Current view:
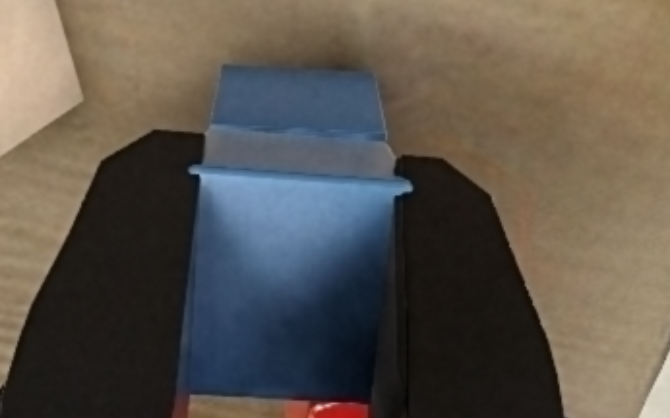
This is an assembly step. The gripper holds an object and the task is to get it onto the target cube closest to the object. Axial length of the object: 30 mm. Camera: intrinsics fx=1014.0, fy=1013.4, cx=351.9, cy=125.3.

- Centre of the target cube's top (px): (293, 209)
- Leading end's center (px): (290, 228)
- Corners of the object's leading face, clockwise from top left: (205, 127), (389, 141), (371, 324), (192, 313)
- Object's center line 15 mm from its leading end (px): (291, 255)
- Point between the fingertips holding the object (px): (297, 200)
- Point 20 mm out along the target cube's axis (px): (293, 273)
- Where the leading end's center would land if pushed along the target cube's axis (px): (291, 173)

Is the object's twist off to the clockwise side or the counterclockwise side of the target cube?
clockwise

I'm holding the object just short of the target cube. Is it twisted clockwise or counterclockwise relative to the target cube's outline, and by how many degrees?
Clockwise, 2 degrees.

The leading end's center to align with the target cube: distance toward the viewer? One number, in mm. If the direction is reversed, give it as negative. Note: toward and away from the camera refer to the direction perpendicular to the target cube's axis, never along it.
-6.8

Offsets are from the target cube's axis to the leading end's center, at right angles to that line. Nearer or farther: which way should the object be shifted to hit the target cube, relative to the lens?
Farther

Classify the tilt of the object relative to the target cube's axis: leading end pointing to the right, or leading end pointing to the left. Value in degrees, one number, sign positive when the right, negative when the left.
-1

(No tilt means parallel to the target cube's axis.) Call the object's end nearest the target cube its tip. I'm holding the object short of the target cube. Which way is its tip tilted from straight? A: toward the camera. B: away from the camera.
B

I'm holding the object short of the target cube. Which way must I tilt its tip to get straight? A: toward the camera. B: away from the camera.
A

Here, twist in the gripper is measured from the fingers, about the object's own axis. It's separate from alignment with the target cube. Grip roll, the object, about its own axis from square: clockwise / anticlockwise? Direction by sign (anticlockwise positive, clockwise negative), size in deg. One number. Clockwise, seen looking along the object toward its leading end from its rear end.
0
